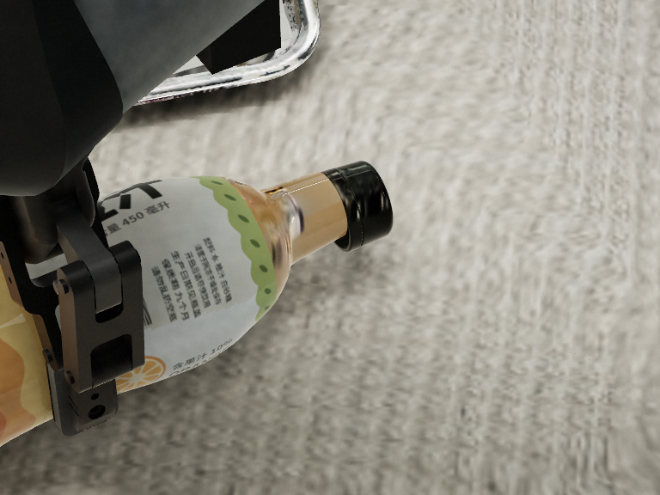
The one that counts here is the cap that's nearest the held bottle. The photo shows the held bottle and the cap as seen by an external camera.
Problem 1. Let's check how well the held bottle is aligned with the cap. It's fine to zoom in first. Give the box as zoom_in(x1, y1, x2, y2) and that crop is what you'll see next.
zoom_in(120, 0, 440, 320)
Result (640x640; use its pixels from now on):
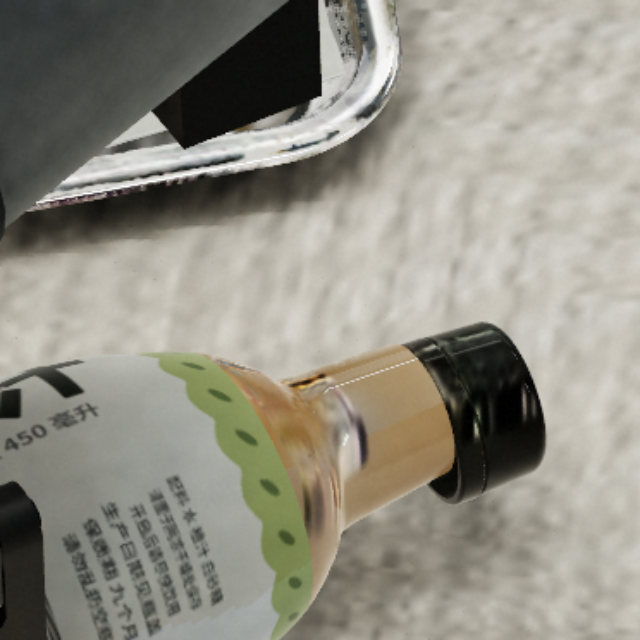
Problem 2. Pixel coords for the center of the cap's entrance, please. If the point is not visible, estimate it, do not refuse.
[425, 426]
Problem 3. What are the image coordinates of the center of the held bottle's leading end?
[418, 408]
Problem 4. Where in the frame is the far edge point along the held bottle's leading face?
[394, 417]
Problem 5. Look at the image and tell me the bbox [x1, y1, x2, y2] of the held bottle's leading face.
[381, 343, 455, 473]
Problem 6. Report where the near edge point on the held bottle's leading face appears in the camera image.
[442, 399]
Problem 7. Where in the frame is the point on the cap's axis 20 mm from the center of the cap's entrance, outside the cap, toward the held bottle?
[328, 461]
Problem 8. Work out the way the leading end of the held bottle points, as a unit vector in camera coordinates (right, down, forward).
[0.85, -0.38, 0.36]
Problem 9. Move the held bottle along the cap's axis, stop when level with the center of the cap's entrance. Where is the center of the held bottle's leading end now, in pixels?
[427, 404]
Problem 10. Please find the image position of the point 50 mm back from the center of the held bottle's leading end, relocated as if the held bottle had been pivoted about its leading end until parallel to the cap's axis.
[171, 496]
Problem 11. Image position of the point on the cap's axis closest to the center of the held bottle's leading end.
[415, 429]
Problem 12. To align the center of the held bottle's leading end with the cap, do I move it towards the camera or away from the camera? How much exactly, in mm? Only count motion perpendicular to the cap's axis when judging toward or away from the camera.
Away, 6.2 mm
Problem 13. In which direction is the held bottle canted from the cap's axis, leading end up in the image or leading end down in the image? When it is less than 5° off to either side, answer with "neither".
neither
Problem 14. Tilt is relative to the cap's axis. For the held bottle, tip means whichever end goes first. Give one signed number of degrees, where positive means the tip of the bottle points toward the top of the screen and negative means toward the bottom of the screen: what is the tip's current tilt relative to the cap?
4
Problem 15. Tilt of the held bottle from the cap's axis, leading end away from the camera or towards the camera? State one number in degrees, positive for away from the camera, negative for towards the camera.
4
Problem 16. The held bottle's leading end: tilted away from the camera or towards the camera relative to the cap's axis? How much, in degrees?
Away, 4°
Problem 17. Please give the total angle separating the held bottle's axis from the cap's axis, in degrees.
6°
